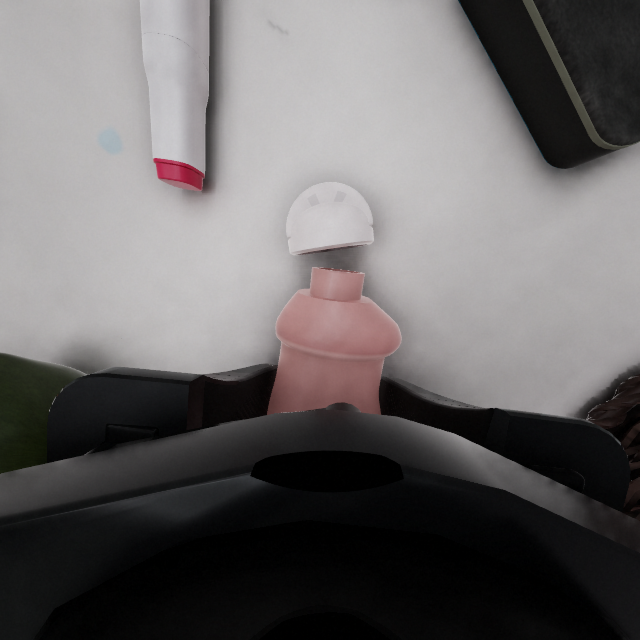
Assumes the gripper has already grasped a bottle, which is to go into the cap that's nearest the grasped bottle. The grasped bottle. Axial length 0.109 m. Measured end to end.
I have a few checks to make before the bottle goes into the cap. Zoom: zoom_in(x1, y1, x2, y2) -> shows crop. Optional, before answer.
zoom_in(240, 210, 490, 460)
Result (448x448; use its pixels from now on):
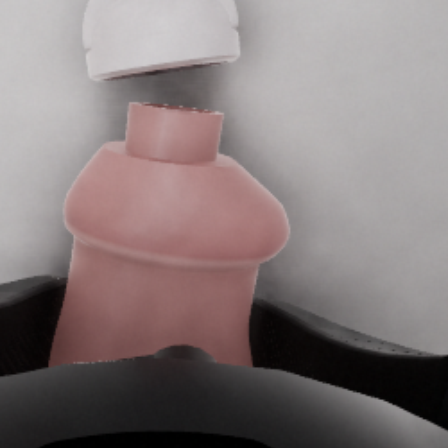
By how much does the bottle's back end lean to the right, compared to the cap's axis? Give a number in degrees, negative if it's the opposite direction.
-14
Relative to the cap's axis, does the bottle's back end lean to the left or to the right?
left
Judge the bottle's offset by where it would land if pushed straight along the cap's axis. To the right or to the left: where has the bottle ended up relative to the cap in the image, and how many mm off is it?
To the right, 1.6 mm
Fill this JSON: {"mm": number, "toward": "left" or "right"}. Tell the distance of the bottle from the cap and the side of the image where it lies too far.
{"mm": 1.6, "toward": "right"}
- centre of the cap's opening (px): (163, 71)
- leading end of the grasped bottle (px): (176, 107)
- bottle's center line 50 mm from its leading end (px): (147, 324)
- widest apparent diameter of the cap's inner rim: 128 px
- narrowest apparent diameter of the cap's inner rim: 5 px
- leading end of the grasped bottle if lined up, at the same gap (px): (168, 109)
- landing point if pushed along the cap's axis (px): (172, 70)
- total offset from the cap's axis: 0.0022 m
